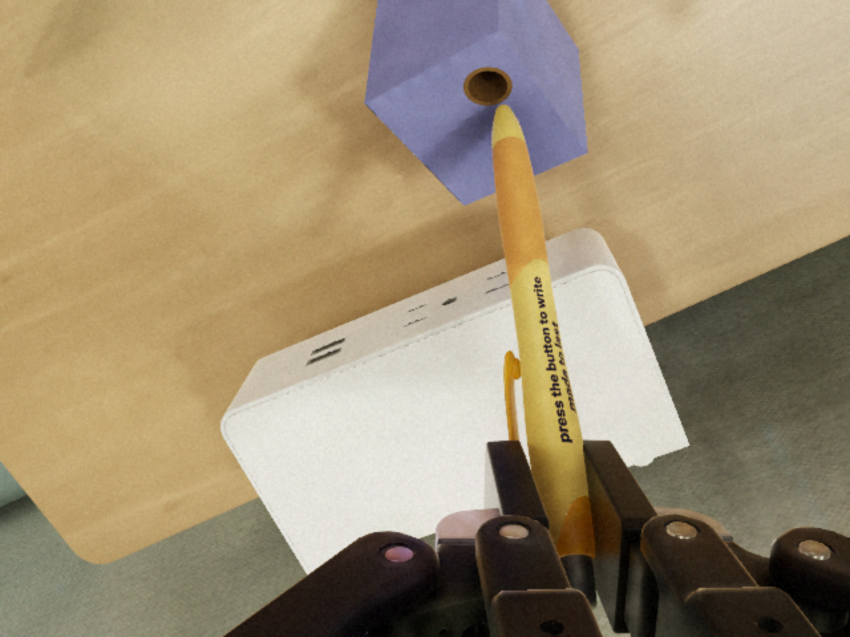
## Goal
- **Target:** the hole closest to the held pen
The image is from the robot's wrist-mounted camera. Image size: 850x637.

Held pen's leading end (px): (503, 109)
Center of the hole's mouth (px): (487, 86)
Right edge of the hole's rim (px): (507, 86)
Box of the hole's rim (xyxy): [468, 71, 507, 102]
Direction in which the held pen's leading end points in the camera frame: [-0.05, -0.82, 0.57]
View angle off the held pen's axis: 41.3°
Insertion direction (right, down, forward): [0.05, -0.83, 0.55]
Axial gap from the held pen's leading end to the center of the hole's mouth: 3.1 mm
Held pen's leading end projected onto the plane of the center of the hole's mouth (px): (503, 102)
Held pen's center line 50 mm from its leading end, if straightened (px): (504, 247)
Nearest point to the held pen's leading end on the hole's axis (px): (487, 94)
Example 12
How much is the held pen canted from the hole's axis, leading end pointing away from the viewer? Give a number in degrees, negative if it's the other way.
0.9
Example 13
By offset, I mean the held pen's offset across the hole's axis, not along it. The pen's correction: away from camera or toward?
Toward the camera.
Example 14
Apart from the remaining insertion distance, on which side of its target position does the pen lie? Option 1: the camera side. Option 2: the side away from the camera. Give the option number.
2
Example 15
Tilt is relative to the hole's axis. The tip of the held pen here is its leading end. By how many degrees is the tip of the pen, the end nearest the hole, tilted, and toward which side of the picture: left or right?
5.4° to the left
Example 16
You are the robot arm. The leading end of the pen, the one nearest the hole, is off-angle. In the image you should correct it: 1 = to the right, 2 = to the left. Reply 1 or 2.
1
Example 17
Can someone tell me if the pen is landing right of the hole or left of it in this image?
It's landing right of it.
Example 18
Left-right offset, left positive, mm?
-4.3 mm
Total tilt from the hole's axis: 5.4°
